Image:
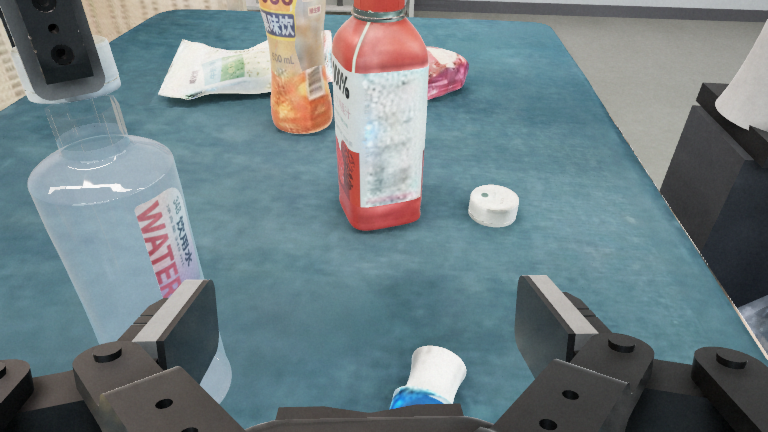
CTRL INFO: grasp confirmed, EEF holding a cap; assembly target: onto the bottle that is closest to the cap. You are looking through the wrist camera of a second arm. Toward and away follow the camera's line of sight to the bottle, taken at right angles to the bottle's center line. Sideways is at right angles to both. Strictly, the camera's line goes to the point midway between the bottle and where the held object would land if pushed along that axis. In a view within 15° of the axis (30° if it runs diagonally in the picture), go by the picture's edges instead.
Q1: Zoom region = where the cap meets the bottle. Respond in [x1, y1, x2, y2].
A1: [0, 10, 170, 180]
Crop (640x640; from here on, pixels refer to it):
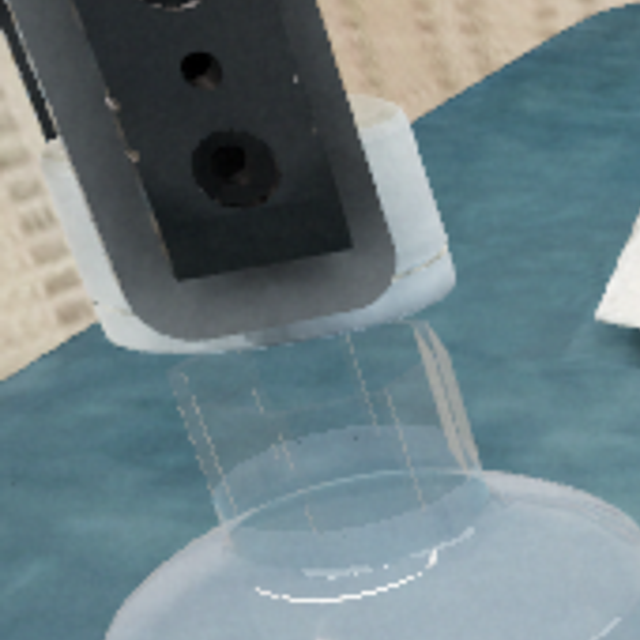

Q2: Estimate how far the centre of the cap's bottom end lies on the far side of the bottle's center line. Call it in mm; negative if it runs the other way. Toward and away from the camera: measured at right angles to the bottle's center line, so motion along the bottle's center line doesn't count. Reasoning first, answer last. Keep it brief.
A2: Leading end at (287, 305), bottle at (308, 361)
Gap along the axis ≈ 5.9 mm
Pushed straight on, it lands at (305, 361)
Its miss has a component of 1.0 px to the far side
Scale that way ≈ 3.71 px/mm
Offset = 1.0 / 3.71 = 0.3 mm
Final answer: 0.3

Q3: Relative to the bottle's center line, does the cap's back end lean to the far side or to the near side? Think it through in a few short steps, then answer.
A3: If it were straight, the cap would be seen about 70° from end-on
It's seen about 77° from end-on
Its back end leans 77 - 70 = 7° to the far side, so its leading end points to the near side
Final answer: far side

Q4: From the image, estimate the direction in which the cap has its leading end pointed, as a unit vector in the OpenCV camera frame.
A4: [0.04, 0.87, 0.49]

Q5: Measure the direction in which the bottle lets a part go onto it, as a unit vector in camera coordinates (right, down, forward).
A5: [-0.02, 0.82, 0.58]
